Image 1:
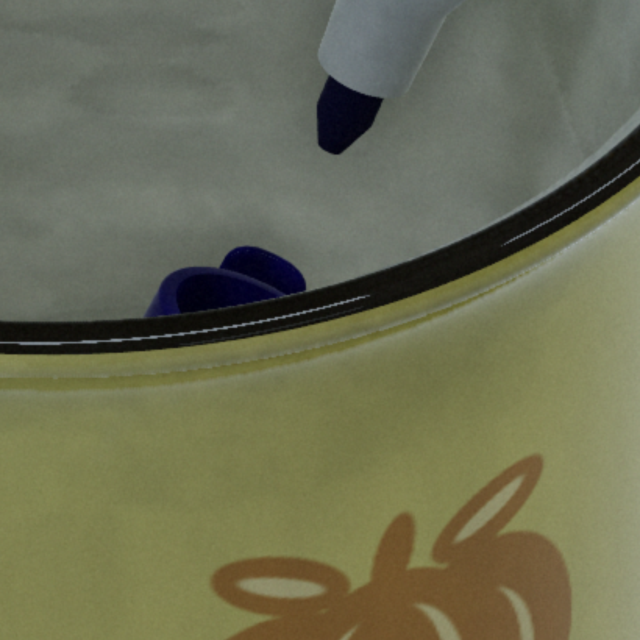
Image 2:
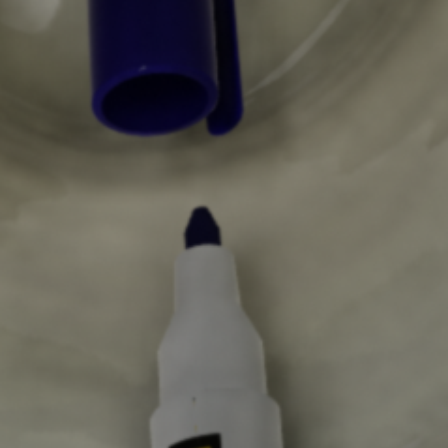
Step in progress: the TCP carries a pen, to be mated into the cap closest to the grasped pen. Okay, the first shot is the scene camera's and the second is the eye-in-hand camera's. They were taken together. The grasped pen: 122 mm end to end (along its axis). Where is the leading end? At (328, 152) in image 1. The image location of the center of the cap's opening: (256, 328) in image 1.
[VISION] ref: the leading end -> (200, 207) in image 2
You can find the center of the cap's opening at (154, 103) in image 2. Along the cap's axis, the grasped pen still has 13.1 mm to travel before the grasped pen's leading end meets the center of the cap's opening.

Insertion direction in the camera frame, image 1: [-0.42, 0.79, 0.44]
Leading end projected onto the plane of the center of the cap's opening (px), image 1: (250, 291)
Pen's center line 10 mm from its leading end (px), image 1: (375, 41)
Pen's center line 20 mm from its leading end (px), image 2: (210, 353)
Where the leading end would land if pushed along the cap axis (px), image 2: (194, 109)
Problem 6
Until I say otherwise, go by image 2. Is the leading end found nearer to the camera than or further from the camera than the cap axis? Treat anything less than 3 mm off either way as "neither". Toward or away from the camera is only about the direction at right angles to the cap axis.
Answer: neither
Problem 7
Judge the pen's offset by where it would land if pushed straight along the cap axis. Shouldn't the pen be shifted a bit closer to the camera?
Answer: Yes
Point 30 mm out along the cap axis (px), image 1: (439, 2)
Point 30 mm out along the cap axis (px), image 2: (166, 333)
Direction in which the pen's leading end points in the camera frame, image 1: [-0.32, 0.80, 0.50]
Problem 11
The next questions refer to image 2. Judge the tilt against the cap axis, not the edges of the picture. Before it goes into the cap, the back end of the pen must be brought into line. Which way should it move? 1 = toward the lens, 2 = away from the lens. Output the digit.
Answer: 2
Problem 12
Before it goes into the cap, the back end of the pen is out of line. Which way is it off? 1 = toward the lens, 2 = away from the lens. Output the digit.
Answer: 1
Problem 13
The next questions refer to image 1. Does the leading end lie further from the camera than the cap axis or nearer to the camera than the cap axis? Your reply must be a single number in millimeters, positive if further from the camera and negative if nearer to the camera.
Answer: 5
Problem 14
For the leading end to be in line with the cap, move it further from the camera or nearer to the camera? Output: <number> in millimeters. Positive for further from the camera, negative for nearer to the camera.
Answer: -5
